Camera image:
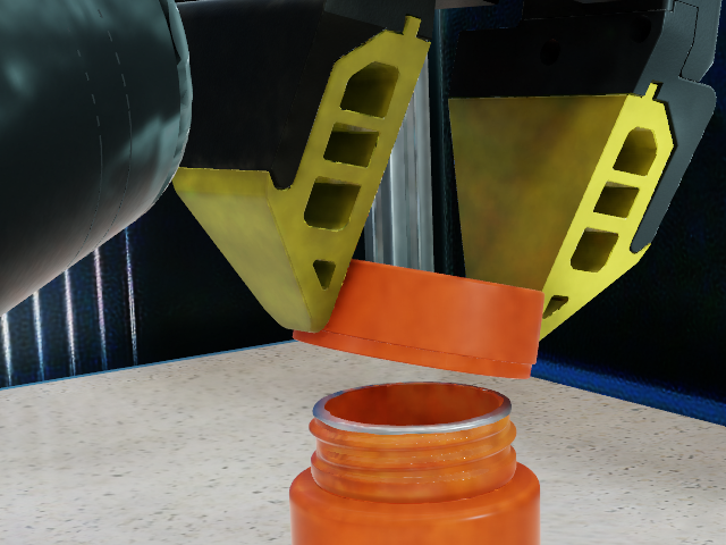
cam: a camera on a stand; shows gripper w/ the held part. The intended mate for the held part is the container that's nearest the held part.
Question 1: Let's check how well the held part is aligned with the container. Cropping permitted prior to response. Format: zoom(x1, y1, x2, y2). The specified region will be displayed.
zoom(270, 165, 650, 545)
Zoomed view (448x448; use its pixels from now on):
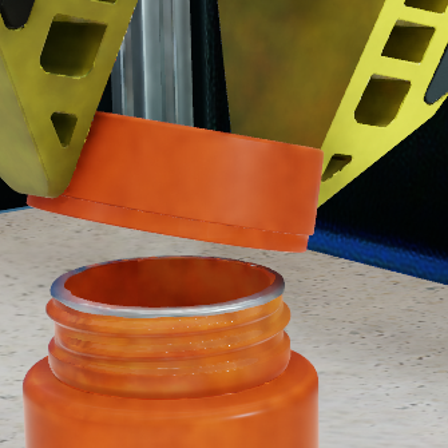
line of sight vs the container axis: 76°
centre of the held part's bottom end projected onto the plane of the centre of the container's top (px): (167, 276)
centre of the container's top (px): (167, 281)
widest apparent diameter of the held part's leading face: 283 px
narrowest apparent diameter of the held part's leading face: 14 px

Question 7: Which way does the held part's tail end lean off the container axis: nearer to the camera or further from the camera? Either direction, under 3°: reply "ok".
further

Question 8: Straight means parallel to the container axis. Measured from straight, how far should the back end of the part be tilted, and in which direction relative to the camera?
9°, toward the camera
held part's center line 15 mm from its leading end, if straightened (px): (163, 143)
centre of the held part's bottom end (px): (165, 227)
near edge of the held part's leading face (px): (170, 236)
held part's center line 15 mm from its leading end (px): (180, 143)

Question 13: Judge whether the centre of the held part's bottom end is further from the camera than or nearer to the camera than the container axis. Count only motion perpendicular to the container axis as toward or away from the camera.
further

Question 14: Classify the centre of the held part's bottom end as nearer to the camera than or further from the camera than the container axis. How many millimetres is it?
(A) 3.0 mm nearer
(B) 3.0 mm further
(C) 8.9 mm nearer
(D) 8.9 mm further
B
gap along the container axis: 8.9 mm
